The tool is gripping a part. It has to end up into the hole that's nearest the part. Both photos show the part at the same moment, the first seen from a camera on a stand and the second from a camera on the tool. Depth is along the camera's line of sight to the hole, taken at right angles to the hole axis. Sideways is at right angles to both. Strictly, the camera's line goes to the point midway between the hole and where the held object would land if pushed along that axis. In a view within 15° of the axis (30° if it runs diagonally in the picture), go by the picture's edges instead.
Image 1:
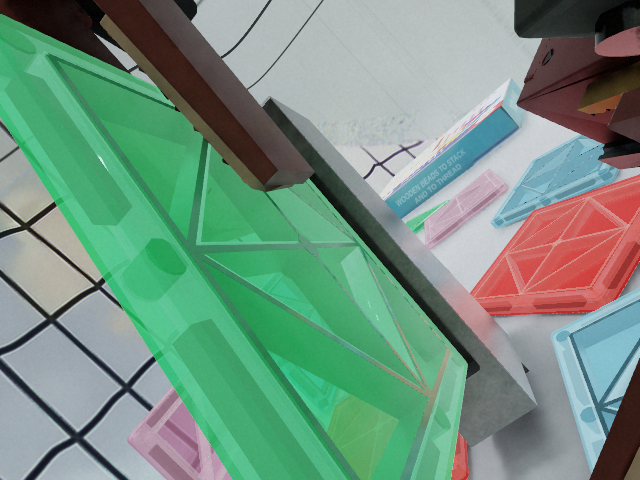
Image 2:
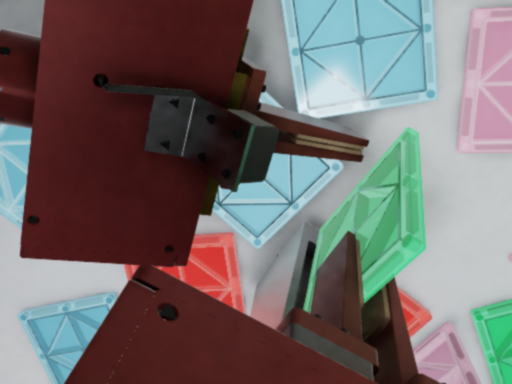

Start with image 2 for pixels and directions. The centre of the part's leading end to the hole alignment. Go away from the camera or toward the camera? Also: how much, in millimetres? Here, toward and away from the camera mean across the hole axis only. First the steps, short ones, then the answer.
Image 2: leading end at (314, 283), hole at (305, 292)
Image 1: leading end at (357, 251), hole at (374, 265)
Let g be the gap along the axis, d the offset away from image 2's camera, and s the offset to the right in image 2
s ≈ 0.3 mm
In image 2 it looks 5.7 mm out along the axis: 0.76 g + 0.65 d = 5.7
In image 1 it looks -5.2 mm across the axis (down is positive): 0.98 d - 0.19 s = -5.2
Solving: g = 12.0 mm, d = -5.2 mm
Final answer: 5.2 mm away
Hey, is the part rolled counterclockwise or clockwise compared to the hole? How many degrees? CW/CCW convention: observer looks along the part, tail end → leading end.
1 degree counterclockwise
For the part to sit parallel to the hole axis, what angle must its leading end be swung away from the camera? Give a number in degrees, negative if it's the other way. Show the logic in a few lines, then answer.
If it were straight, the part would be seen about 51° from end-on
It's seen about 47° from end-on
Its tail end leans 51 - 47 = 4° toward the camera, so its leading end points away from the camera
Final answer: -4
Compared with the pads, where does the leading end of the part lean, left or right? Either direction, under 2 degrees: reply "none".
none
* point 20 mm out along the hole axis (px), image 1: (357, 275)
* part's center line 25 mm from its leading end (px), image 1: (322, 255)
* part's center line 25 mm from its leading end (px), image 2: (343, 253)
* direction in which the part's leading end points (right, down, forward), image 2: [-0.43, 0.65, 0.62]
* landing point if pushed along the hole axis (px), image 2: (301, 297)
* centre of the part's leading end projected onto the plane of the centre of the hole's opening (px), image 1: (367, 248)
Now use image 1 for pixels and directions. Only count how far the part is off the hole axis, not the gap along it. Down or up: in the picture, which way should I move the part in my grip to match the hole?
down
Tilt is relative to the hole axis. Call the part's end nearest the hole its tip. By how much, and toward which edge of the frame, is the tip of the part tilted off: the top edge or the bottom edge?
3° toward the bottom edge
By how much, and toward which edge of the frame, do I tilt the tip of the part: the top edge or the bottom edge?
3° toward the top edge
